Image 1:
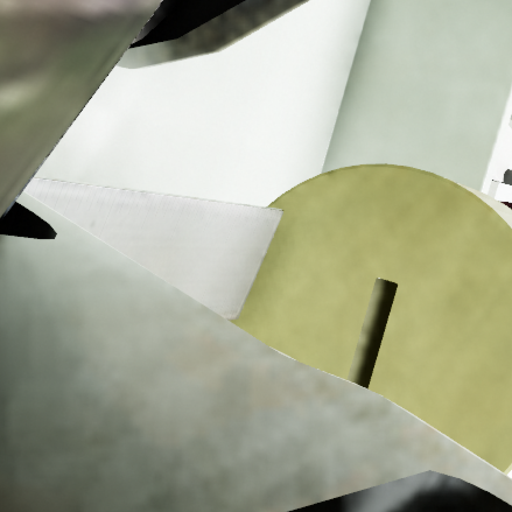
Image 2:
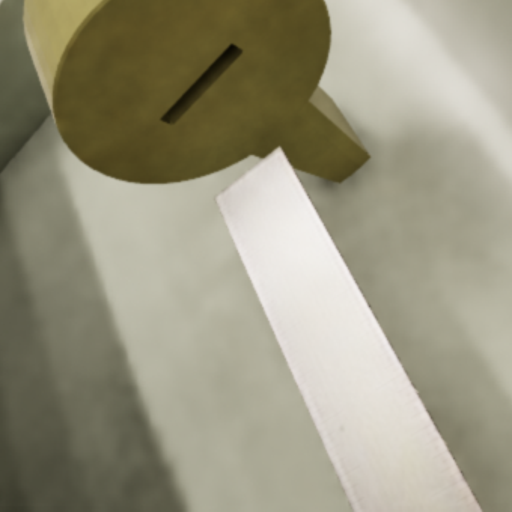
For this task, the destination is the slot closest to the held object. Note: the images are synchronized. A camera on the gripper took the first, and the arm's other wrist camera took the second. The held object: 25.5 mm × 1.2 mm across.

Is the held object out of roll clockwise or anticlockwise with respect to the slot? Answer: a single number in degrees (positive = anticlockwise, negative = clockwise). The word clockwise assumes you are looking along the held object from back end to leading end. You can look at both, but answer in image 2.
-8

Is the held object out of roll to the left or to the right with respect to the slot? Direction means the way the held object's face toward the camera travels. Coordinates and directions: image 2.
Right

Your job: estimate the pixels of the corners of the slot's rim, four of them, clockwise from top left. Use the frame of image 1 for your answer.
x=376, y=276, x=398, y=283, x=360, y=414, x=339, y=406

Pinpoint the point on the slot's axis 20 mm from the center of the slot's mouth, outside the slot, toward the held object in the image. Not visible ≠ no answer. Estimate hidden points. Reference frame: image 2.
x=228, y=137

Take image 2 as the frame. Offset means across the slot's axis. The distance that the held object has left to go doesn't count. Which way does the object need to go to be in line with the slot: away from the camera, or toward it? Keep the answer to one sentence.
It needs to go toward the camera.

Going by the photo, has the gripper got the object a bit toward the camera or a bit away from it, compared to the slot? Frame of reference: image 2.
A bit away from the camera, 26.4 mm.

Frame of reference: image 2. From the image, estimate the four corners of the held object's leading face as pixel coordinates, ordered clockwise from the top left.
x=213, y=197, x=280, y=145, x=282, y=147, x=215, y=198

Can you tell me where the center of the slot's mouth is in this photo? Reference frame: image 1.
x=368, y=345

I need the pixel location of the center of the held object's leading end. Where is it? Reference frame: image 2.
x=247, y=172

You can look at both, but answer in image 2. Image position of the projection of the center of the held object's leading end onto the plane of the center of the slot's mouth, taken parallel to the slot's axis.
x=229, y=139

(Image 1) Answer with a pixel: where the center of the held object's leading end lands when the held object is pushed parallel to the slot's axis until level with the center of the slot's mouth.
x=284, y=266

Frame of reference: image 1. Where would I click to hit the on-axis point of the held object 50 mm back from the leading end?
x=159, y=264

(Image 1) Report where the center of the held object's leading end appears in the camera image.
x=258, y=264

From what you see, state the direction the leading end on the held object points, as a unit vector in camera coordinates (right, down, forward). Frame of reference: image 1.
[0.34, 0.00, 0.94]

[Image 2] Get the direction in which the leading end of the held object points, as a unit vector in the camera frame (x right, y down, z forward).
[-0.35, -0.75, 0.56]

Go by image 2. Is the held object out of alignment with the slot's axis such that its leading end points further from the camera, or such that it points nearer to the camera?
Further

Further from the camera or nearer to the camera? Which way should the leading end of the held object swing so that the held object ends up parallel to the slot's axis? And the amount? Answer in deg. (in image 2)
Nearer, 5 deg

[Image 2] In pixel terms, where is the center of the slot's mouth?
x=200, y=86

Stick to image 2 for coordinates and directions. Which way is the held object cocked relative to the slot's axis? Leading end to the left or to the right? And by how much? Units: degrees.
Right, 1 deg

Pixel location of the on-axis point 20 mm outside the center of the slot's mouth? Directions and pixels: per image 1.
x=336, y=348

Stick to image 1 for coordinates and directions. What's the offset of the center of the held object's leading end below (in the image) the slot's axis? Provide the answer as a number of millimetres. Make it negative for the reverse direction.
-17.5

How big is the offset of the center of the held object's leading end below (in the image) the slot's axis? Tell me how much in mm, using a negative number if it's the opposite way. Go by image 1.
-17.5
